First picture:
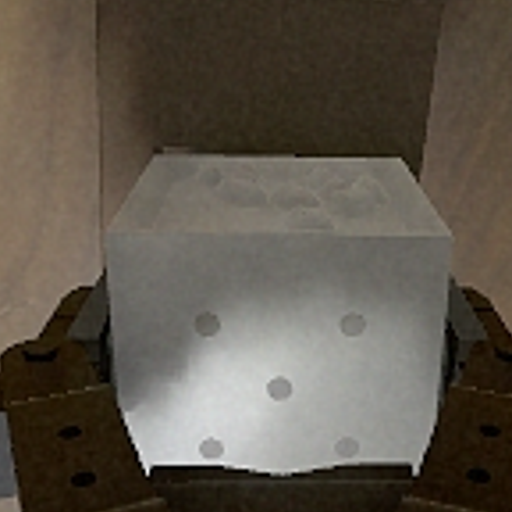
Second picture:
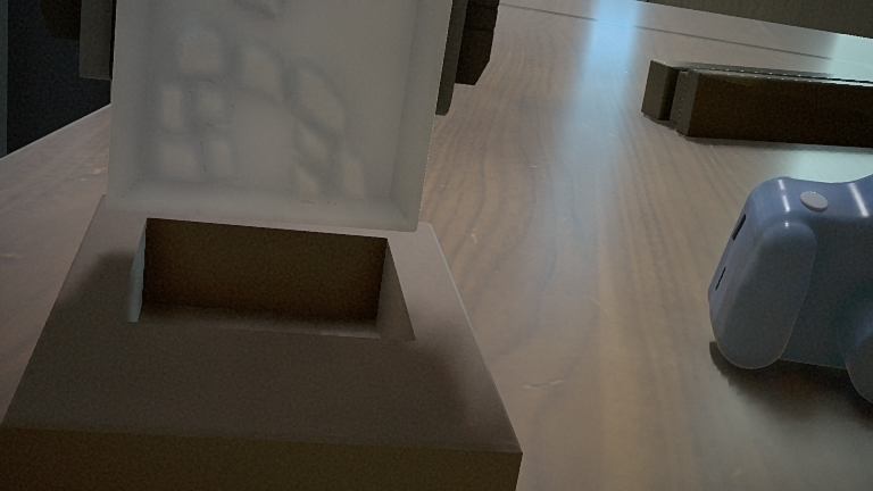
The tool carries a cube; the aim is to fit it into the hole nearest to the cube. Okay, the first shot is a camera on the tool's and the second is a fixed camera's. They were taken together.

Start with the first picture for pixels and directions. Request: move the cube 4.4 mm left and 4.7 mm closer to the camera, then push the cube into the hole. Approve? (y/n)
No. That move goes the wrong way. Twist the cube 3° clockwise, as seen from its rear end. Move the cube 4.4 mm left and 4.7 mm farther from the camera. Then push it straight in.
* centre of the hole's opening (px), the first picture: [259, 260]
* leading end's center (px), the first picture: [278, 272]
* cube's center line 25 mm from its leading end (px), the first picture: [278, 319]
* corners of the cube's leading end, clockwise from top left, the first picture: [153, 154], [402, 157], [387, 376], [165, 377]
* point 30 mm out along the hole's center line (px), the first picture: [258, 306]
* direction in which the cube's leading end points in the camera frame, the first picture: [-0.05, -0.39, 0.92]
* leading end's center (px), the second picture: [258, 176]
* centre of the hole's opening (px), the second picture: [269, 273]
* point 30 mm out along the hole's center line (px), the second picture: [283, 132]
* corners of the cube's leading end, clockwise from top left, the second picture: [124, 128], [373, 151], [417, 233], [105, 210]
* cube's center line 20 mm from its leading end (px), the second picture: [269, 74]
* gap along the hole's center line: 22.2 mm
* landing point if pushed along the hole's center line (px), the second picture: [249, 281]
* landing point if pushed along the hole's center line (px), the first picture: [276, 242]

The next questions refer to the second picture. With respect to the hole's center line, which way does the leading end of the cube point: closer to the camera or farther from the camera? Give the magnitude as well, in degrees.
1° closer
